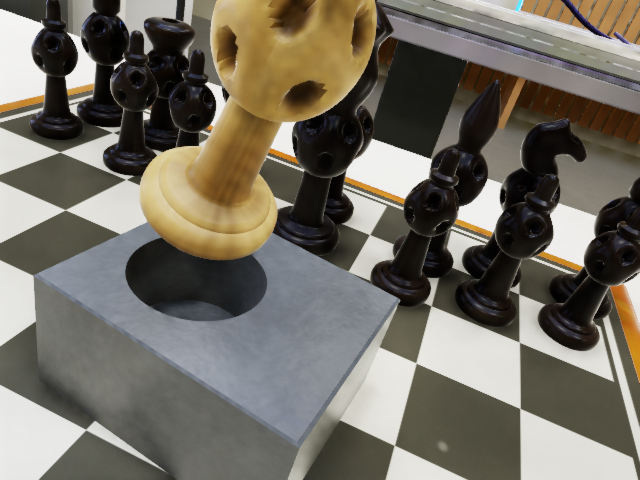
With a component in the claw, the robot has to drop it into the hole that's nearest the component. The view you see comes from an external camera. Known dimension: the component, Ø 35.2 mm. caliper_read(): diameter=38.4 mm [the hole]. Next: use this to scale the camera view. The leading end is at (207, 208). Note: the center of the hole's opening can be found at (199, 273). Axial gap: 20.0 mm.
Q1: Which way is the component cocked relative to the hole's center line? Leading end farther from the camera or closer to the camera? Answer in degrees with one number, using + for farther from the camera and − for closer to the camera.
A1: 15
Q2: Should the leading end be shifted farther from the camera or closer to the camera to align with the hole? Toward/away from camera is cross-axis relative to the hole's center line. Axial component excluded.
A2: closer
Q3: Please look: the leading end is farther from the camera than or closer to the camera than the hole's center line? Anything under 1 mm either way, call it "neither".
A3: farther
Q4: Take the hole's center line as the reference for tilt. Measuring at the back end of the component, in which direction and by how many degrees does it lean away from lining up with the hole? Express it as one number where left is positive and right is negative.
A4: -10°
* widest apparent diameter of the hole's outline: 143 px
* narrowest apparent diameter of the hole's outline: 85 px
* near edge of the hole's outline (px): (191, 320)
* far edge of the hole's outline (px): (205, 235)
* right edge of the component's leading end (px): (270, 226)
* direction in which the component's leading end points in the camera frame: [-0.44, 0.61, 0.66]
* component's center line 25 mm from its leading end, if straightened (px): (222, 117)
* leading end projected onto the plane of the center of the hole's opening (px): (197, 268)
